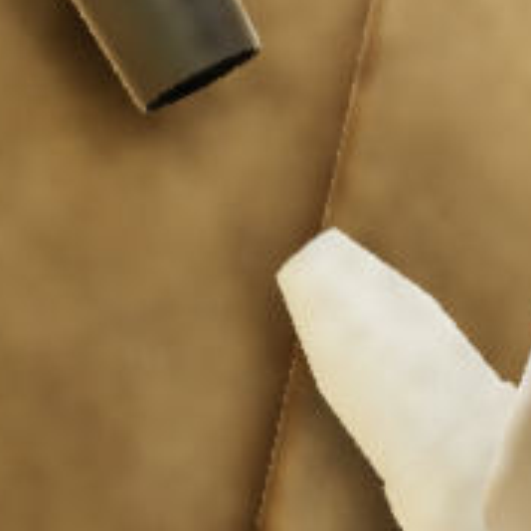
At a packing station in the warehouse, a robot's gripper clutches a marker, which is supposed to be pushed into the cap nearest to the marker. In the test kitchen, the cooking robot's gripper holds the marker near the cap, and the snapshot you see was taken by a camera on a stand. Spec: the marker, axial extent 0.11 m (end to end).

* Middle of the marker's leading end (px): (306, 253)
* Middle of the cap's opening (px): (200, 78)
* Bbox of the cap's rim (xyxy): [142, 46, 258, 109]
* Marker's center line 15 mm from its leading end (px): (414, 393)
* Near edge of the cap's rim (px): (196, 70)
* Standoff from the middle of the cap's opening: 20.0 mm
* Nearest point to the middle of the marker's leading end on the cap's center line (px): (298, 259)
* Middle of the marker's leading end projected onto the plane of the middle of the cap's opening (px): (210, 76)
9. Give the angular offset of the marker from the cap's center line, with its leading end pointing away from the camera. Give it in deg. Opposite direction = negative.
11
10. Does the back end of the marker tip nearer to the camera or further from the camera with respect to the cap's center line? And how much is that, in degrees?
Nearer, 11 degrees
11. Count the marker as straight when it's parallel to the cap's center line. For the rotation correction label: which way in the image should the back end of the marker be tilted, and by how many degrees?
Left, 10°
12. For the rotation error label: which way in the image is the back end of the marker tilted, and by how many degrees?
Right, 10°
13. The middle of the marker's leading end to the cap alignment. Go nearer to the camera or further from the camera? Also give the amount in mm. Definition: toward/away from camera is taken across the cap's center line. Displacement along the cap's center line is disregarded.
Unclear from this view: somewhere between 7.0 mm nearer and 5.0 mm further. I'd look again from closer, or from another side.
